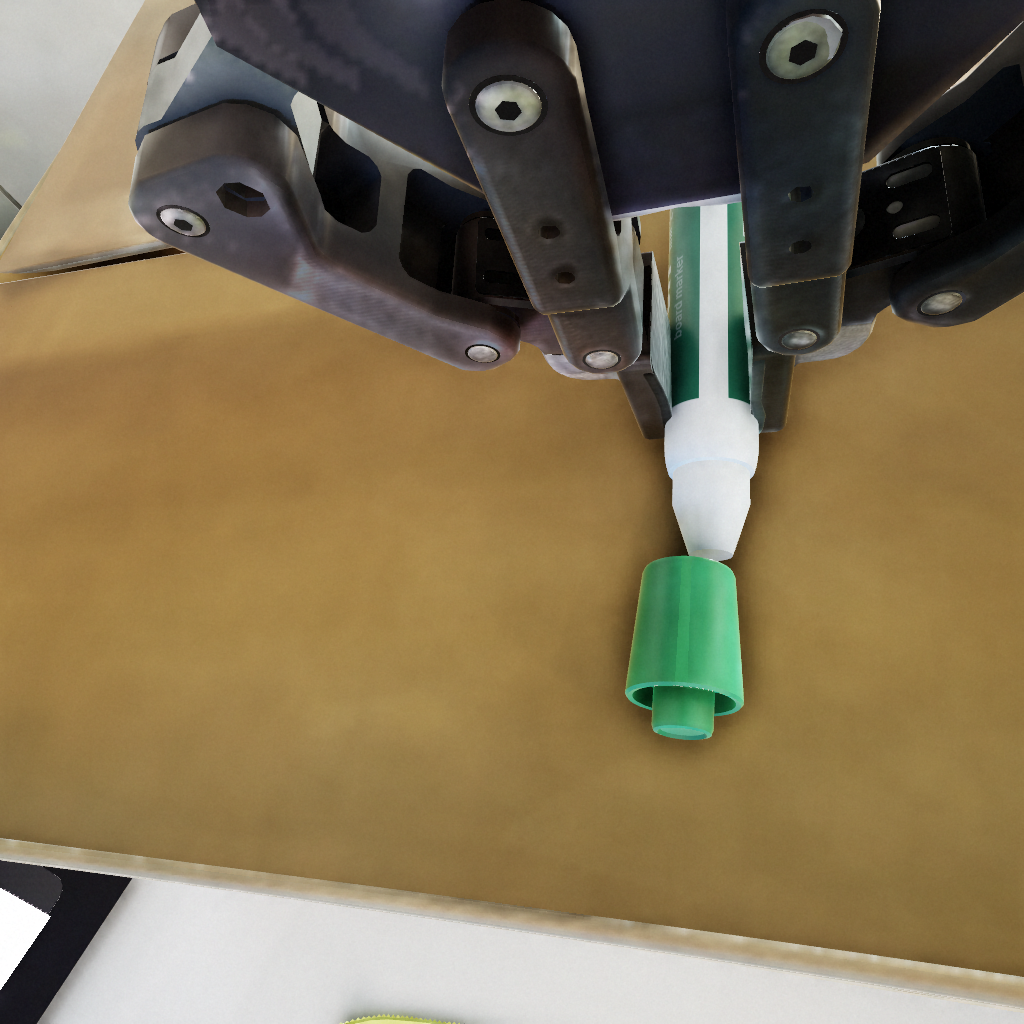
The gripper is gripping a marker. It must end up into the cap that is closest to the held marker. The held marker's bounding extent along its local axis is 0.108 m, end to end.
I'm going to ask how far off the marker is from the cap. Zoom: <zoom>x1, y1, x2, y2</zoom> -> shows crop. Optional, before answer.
<zoom>500, 320, 870, 690</zoom>
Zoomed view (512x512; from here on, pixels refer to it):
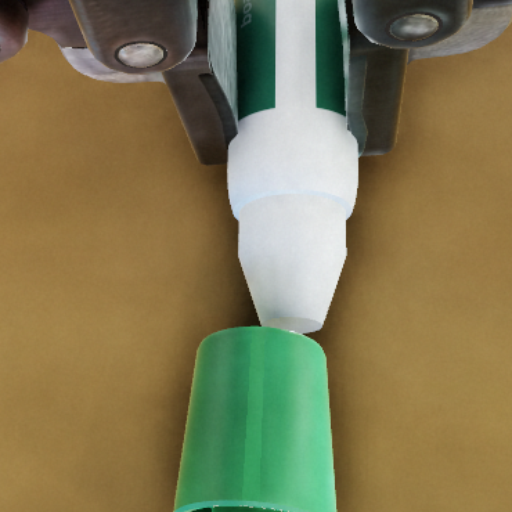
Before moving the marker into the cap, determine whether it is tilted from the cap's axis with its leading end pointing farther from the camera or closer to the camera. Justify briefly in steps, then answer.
Leading end at x=291, y=325
30 mm back along its center line: x=292, y=125
If it were straight, that would be at x=296, y=142
The difference has a component of 18.8 px closer to the camera
At about 3.99 px/mm, that's 18.8 / 3.99 = 4.7 mm
Its tail end leans asin(4.7 / 30) = 9° that way, so its leading end points farther from the camera
=> farther
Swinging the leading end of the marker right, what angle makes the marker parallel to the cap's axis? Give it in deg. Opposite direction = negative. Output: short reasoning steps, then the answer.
Leading end at x=291, y=325
30 mm back along its center line: x=292, y=125
If it were straight, that would be at x=296, y=142
The difference has a component of 5.4 px left
At about 7.07 px/mm, that's 5.4 / 7.07 = 0.8 mm
Its tail end leans asin(0.8 / 30) = 2° that way, so its leading end points right
=> -2
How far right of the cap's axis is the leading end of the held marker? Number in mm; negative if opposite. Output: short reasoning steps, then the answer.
Leading end at x=291, y=325, cap at x=260, y=352
Gap along the axis ≈ 6.3 mm
Pushed straight in, it lands at x=290, y=368
Its miss has a component of 30.1 px right
Scale that way ≈ 7.87 px/mm
Offset = 30.1 / 7.87 = 3.8 mm
=> 3.8
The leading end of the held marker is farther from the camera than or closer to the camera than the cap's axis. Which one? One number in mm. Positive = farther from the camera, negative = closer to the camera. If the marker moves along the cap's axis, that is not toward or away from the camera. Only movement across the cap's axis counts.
4.7
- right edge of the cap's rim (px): x=319, y=355
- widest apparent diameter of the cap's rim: 116 px
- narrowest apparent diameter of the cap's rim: 46 px
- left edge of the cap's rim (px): x=203, y=349
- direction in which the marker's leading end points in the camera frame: [-0.09, 0.94, -0.32]
